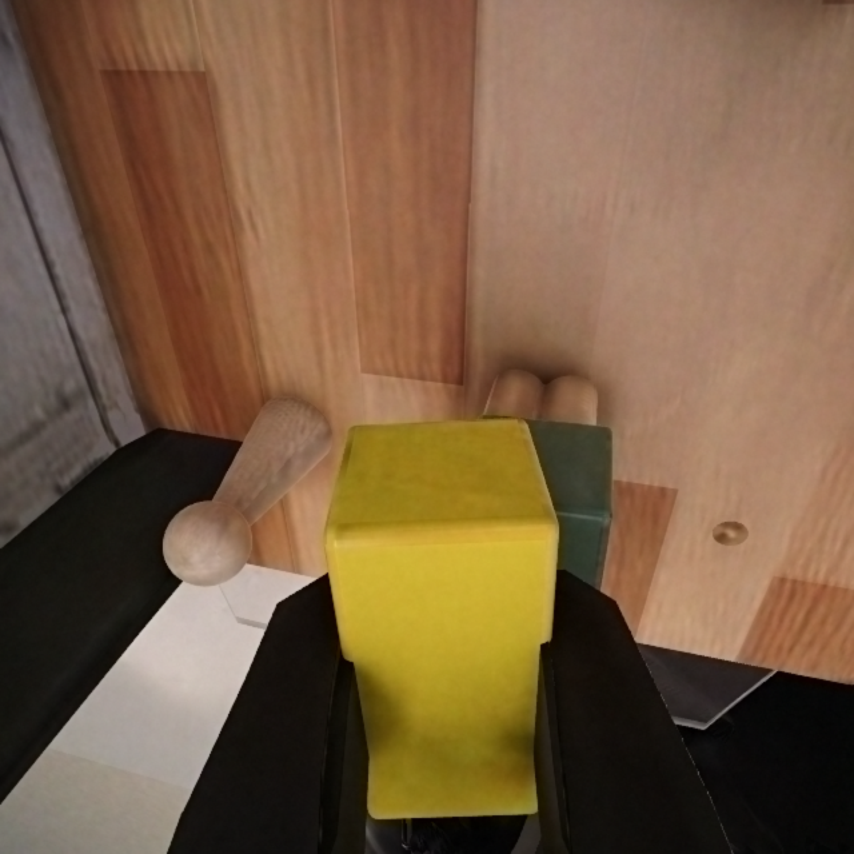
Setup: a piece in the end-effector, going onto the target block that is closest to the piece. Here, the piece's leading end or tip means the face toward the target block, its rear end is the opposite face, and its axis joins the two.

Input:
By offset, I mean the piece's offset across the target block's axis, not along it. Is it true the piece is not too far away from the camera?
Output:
Yes

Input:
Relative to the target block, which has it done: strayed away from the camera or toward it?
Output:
toward

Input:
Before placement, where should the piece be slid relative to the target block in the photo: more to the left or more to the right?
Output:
It should be slid more to the right.

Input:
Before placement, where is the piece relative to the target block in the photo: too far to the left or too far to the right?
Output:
It's too far to the left.

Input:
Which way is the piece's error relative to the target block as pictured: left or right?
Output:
Left

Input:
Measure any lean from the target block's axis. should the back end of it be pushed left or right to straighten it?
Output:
left

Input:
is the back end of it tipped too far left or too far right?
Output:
right

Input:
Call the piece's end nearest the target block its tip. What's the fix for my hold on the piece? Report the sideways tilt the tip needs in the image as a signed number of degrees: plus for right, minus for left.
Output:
14°

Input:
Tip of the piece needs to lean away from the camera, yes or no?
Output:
No

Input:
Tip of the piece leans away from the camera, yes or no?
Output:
Yes

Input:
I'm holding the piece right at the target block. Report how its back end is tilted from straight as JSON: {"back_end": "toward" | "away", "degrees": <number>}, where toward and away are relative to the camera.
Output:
{"back_end": "toward", "degrees": 7}
